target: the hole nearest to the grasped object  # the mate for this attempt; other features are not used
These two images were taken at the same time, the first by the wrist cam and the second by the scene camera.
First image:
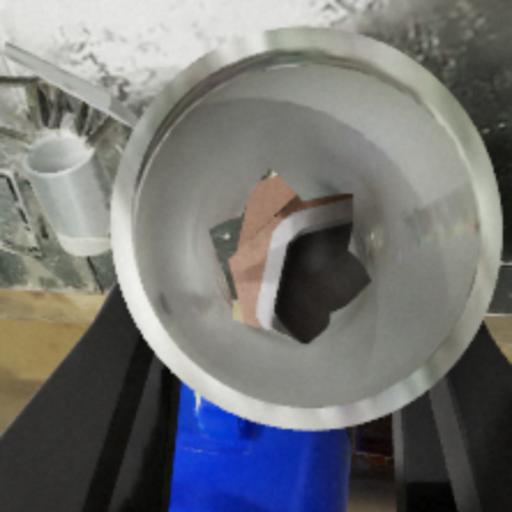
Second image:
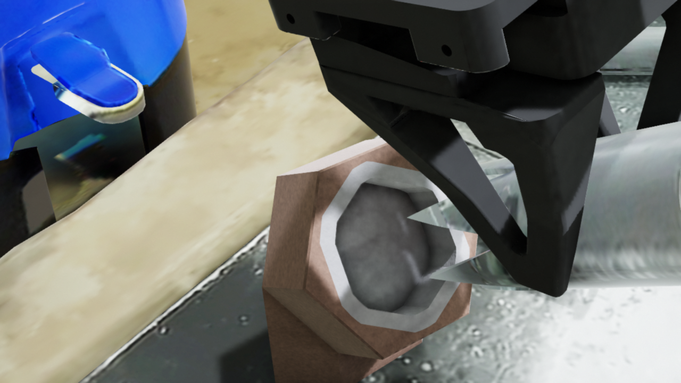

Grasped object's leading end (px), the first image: [285, 264]
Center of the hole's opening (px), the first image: [349, 293]
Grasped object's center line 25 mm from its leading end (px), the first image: [287, 261]
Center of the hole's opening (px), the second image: [397, 245]
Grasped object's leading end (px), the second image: [459, 229]
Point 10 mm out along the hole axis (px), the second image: [416, 244]
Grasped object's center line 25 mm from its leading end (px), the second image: [510, 222]
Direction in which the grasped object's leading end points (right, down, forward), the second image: [-0.49, 0.10, 0.87]
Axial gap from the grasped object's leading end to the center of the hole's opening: 6.3 mm
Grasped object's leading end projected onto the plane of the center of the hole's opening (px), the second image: [447, 229]
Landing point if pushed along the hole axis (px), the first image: [285, 266]
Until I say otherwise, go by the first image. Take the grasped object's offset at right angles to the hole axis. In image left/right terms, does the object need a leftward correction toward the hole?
No
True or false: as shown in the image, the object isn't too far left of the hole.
False
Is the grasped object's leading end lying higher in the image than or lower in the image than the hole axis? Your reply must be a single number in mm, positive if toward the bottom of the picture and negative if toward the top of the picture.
-7.5
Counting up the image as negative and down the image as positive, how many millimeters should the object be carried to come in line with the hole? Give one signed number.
+7.5 mm
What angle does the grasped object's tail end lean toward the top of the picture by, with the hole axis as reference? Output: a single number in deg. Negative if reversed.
-3
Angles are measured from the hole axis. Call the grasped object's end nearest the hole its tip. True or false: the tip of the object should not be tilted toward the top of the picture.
True
